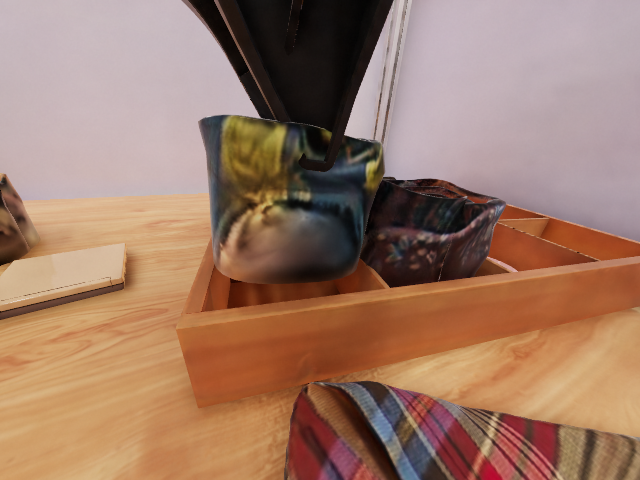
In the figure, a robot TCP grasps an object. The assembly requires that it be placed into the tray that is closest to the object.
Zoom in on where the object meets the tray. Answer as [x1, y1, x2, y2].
[100, 10, 480, 390]
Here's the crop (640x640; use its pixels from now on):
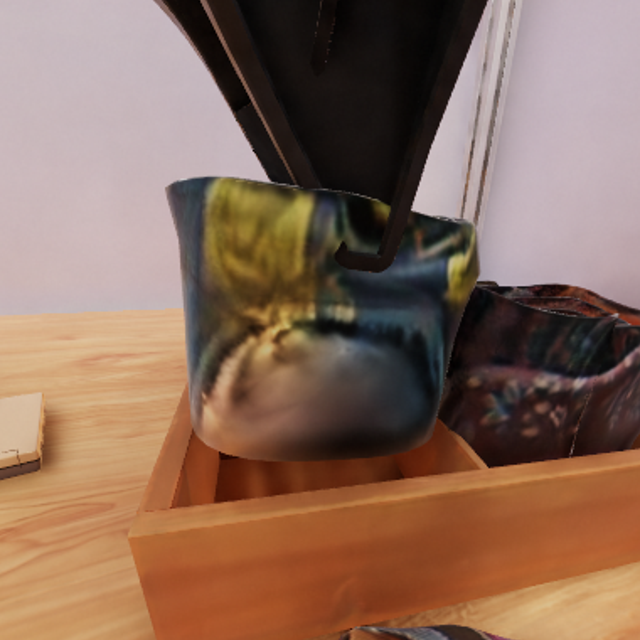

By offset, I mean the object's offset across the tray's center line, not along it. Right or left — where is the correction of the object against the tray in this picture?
Right

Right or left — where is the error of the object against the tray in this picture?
Left

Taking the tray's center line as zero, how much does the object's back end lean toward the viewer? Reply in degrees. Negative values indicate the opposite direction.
0

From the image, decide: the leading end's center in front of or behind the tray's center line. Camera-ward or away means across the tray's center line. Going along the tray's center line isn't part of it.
behind

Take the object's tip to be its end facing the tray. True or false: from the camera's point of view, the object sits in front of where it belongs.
False

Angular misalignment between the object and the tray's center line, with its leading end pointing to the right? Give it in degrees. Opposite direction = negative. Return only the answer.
-4

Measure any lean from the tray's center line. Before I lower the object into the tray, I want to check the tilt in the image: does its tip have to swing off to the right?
Yes
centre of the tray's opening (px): (320, 413)
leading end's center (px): (315, 395)
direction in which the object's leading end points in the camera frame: [-0.13, 0.91, 0.41]
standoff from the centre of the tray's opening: 4 mm
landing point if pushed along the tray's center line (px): (315, 405)
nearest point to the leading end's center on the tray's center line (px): (320, 402)
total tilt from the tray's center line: 4°
